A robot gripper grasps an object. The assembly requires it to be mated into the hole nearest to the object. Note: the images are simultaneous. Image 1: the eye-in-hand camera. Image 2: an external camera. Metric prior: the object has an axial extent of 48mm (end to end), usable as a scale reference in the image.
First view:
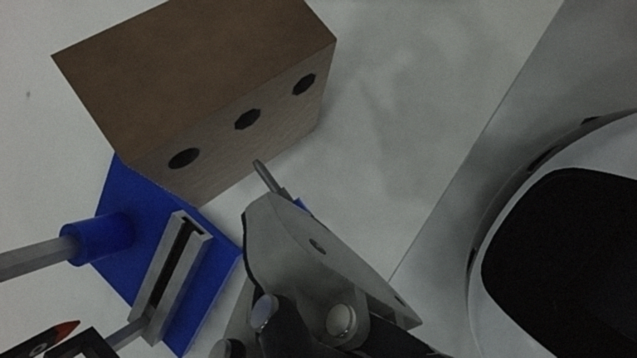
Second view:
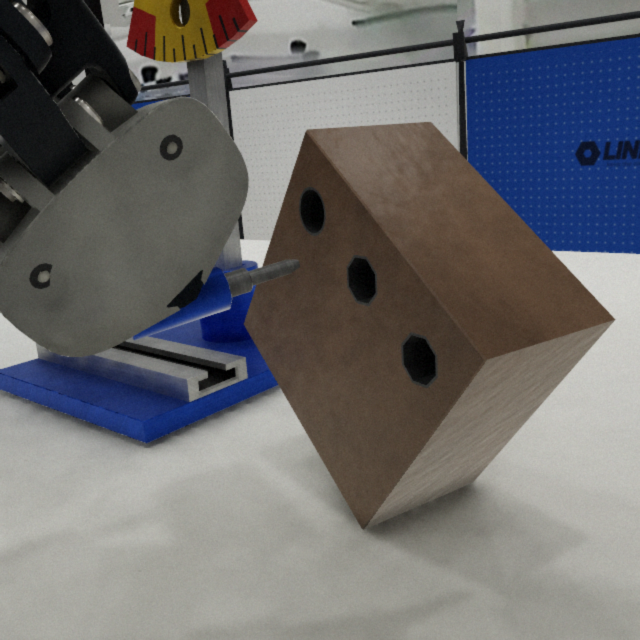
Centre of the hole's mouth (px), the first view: (247, 119)
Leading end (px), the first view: (254, 160)
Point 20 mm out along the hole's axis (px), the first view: (276, 156)
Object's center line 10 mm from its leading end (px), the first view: (269, 181)
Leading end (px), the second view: (297, 263)
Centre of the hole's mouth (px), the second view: (361, 280)
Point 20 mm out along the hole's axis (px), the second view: (301, 292)
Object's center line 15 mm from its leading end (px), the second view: (247, 279)
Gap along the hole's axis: 17.3 mm
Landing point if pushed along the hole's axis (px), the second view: (349, 254)
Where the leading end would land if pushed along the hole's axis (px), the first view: (229, 127)

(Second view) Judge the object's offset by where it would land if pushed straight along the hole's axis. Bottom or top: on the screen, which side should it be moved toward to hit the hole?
bottom

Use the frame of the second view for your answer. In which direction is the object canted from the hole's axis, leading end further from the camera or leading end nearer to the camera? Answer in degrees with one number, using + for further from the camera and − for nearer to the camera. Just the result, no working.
-7

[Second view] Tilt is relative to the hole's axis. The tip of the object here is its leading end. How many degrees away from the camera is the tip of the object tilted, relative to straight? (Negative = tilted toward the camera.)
-7°

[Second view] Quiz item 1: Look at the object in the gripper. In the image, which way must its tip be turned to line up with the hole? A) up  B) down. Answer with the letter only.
B

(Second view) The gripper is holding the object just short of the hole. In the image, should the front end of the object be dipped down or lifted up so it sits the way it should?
down

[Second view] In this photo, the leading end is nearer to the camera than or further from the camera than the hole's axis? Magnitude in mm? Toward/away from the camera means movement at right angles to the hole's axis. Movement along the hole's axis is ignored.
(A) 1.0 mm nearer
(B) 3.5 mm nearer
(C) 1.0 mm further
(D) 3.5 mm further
D

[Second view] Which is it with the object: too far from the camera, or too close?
Too far from the camera, 3.5 mm.
